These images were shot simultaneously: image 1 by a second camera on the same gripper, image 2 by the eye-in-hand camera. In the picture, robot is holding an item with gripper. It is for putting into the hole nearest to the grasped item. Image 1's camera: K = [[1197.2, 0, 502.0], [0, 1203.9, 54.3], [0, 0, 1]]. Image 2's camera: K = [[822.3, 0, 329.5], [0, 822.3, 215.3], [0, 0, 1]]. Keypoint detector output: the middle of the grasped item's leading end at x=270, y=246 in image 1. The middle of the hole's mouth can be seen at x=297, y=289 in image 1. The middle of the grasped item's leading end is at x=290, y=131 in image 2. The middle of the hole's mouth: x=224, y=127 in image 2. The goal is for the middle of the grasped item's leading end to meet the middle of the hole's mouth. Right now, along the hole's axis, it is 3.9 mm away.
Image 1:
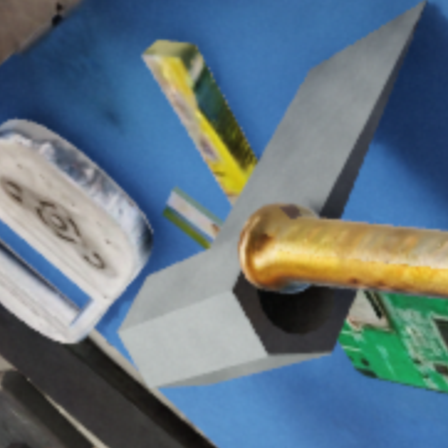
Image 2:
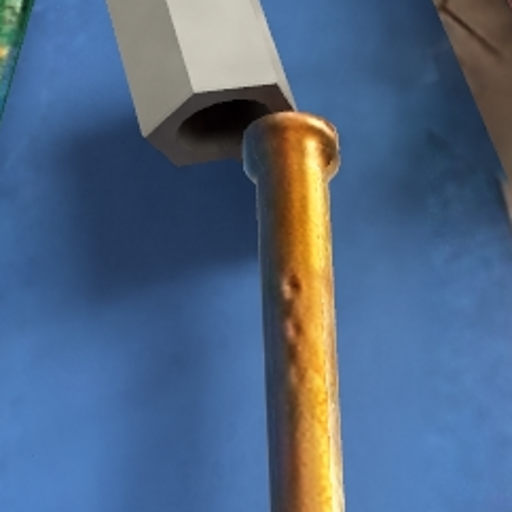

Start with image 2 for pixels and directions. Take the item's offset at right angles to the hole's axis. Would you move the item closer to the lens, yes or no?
Yes
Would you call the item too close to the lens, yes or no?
No
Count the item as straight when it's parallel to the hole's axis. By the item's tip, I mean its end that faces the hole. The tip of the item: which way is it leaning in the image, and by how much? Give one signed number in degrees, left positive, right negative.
-14°
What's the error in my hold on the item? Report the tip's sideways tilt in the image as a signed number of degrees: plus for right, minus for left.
14°
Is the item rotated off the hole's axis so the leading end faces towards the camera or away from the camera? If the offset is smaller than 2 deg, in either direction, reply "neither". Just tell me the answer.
away
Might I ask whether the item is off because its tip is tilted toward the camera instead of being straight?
No
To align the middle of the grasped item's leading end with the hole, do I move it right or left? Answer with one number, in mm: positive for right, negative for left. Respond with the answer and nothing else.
-9.7
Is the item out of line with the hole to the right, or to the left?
right
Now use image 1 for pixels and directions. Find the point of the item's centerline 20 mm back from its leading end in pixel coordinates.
x=341, y=254
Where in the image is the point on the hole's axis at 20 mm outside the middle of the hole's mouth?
x=357, y=269
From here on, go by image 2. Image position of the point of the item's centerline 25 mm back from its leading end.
x=296, y=276
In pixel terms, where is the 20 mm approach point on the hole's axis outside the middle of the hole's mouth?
x=259, y=240
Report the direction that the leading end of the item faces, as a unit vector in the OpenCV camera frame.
[-0.06, -0.89, 0.46]
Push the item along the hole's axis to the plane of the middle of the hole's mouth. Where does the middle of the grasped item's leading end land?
x=283, y=110
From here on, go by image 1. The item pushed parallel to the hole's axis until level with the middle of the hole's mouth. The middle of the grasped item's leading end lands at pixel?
x=260, y=250
